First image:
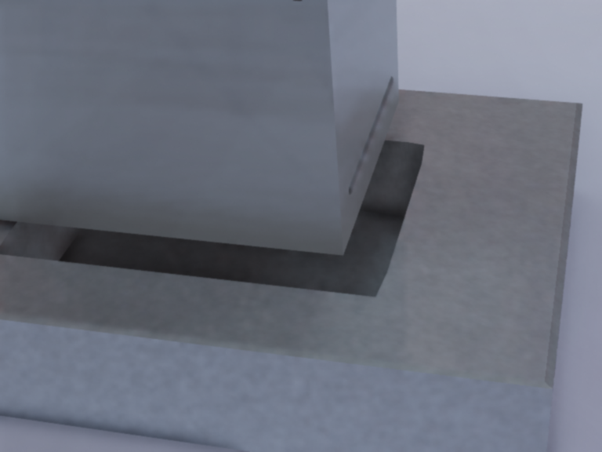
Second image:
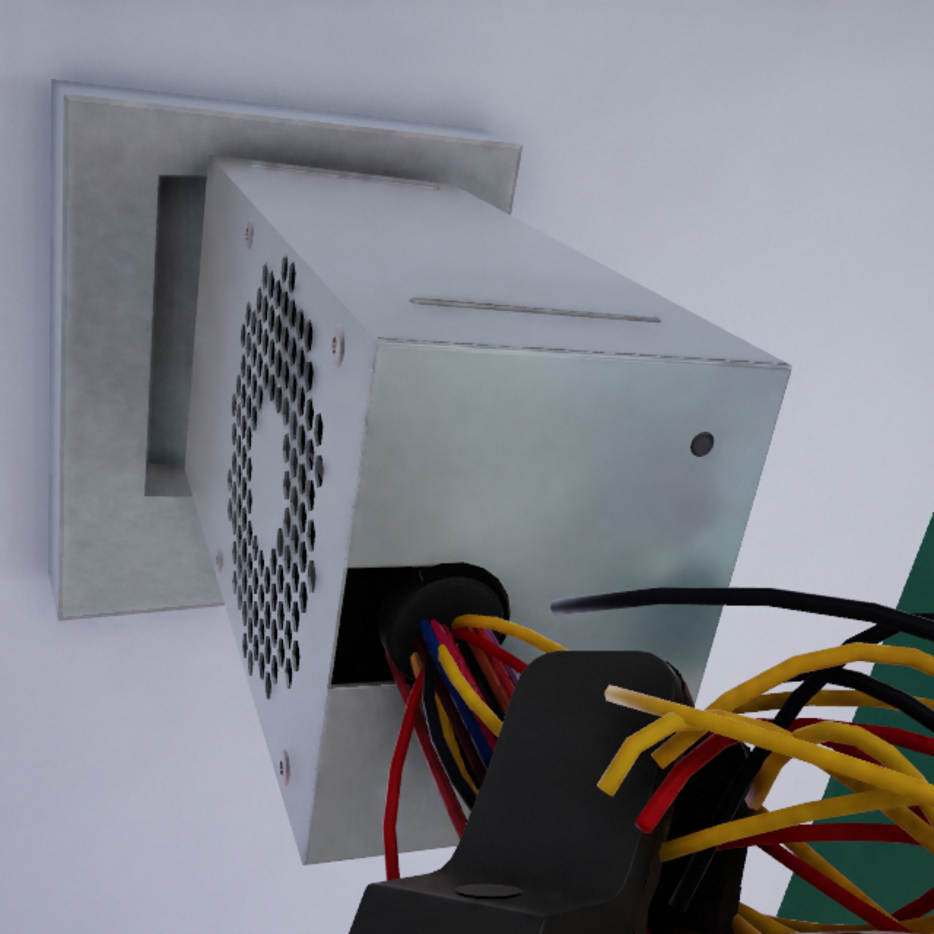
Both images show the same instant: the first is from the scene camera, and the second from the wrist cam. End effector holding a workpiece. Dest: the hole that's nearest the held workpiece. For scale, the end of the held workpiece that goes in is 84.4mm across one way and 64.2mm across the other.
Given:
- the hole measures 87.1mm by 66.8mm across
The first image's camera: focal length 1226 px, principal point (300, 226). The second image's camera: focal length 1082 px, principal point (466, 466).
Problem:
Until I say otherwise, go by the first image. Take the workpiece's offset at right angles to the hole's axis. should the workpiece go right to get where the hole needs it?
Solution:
yes
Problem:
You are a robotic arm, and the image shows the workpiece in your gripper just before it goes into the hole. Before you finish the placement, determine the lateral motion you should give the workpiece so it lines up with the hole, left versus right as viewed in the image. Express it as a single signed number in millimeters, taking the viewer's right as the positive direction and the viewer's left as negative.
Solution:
+4 mm
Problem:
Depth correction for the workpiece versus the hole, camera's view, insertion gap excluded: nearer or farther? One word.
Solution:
nearer
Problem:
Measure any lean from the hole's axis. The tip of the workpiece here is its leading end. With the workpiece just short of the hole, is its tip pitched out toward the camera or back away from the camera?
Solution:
Back away from the camera
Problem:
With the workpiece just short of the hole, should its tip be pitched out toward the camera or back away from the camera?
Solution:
Out toward the camera
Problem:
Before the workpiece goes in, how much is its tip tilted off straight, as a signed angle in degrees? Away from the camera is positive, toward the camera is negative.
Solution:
+4.2°
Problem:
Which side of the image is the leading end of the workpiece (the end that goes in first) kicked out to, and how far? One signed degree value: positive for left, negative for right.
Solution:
-2.6°
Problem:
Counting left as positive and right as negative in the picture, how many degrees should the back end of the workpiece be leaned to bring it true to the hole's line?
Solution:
-2.6°
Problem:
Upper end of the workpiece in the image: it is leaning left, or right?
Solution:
left
